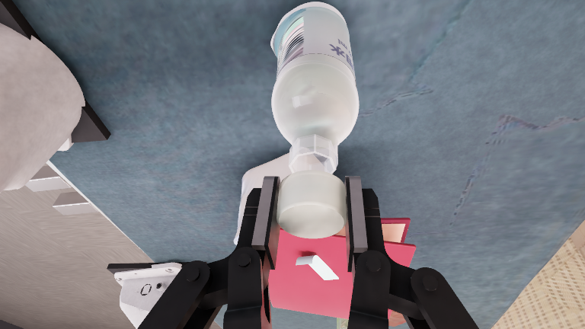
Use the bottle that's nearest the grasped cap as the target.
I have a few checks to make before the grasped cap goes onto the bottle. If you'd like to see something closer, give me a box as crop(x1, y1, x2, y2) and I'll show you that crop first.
crop(240, 80, 420, 260)
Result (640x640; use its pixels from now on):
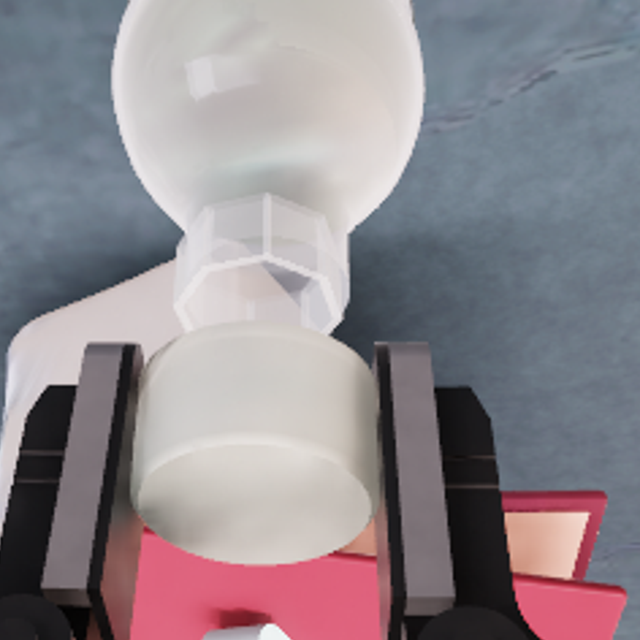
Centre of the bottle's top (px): [257, 312]
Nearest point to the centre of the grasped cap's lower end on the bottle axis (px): [255, 450]
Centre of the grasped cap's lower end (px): [256, 396]
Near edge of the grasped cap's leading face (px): [257, 320]
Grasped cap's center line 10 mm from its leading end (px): [254, 460]
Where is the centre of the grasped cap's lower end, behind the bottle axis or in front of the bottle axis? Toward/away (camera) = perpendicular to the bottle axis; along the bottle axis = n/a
In front
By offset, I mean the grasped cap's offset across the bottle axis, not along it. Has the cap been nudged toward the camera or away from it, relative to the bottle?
Toward it
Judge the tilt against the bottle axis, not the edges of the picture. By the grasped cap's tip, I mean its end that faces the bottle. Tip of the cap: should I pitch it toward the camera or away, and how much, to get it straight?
Away, 2°
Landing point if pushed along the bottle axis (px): [258, 257]
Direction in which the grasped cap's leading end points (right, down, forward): [0.06, -0.76, 0.65]
